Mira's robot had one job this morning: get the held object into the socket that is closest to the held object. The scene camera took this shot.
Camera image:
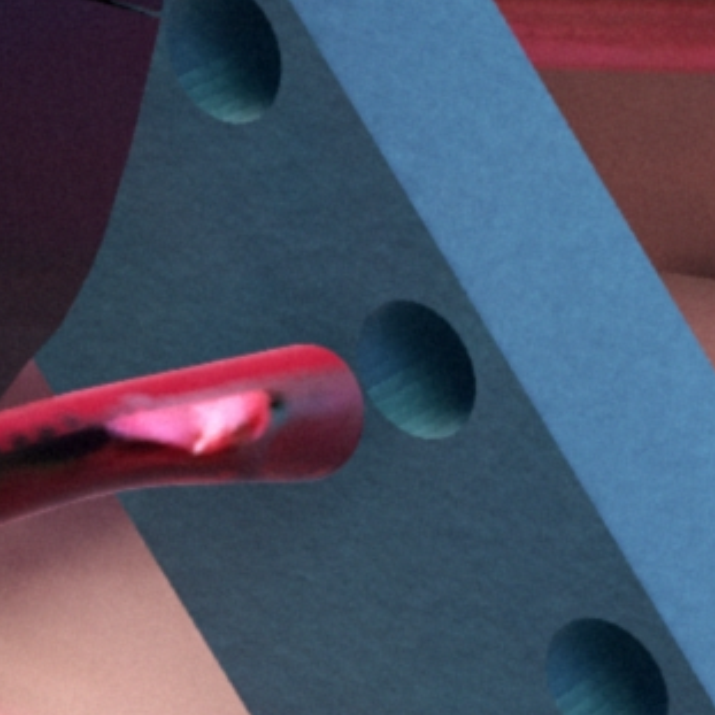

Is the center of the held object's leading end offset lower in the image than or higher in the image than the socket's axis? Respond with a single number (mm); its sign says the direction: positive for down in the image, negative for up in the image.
-2

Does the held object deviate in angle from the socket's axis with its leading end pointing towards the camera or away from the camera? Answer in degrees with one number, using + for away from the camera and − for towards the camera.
19

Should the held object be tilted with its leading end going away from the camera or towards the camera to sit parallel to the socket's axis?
Towards

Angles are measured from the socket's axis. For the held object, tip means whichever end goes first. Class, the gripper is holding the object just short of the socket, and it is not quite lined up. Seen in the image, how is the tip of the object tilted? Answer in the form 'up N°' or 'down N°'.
down 11°
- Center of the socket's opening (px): (415, 369)
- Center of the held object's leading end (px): (306, 413)
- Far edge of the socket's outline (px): (369, 396)
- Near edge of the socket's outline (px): (463, 342)
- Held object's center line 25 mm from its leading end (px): (199, 427)
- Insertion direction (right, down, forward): [0.61, -0.41, 0.68]
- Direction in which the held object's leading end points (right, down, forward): [0.46, -0.12, 0.88]
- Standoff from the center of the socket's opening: 20 mm
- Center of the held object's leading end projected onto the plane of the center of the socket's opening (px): (409, 353)
